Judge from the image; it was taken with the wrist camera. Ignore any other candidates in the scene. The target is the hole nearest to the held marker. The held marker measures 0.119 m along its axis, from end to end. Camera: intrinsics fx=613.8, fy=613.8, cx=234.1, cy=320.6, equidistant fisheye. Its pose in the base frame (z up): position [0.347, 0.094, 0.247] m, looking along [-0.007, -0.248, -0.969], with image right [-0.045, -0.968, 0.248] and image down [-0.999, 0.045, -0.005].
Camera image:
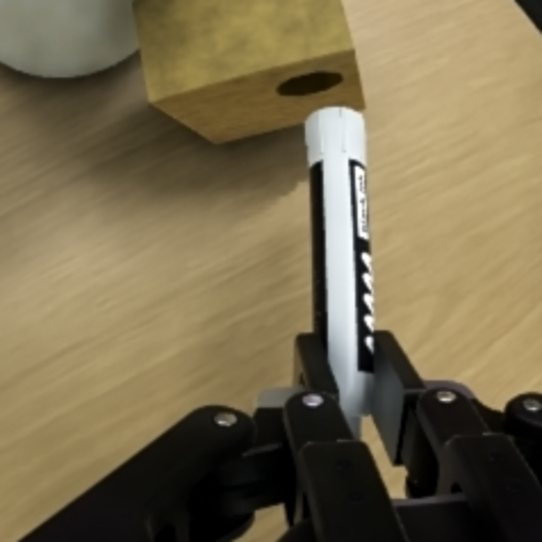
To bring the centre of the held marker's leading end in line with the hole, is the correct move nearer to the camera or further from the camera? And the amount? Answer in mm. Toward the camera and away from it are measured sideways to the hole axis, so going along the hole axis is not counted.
Can't tell exactly from this view: somewhere between 0 mm and 11 mm further. I'd look again from closer, or from another side.
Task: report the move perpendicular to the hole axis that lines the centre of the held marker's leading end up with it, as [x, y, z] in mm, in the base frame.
[-0.4, 2.7, -6.2]
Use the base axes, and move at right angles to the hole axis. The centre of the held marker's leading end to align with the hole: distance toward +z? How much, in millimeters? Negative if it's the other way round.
-6
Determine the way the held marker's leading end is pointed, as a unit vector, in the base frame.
[0.96, -0.13, -0.23]
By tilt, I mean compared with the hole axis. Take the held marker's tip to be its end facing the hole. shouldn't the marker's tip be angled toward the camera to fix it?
yes
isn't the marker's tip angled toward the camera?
no
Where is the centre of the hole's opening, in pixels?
(309, 84)
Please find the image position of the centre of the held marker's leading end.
(334, 122)
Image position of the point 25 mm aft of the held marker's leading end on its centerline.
(338, 191)
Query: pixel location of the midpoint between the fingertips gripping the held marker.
(341, 363)
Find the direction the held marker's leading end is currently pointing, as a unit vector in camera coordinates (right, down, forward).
[0.02, -0.97, 0.25]
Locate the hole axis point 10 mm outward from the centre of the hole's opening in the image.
(316, 112)
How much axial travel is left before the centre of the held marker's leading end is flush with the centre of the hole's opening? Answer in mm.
16 mm
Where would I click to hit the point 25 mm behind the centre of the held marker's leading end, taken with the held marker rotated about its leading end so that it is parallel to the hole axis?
(351, 197)
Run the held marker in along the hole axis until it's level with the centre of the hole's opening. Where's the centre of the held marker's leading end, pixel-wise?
(323, 77)
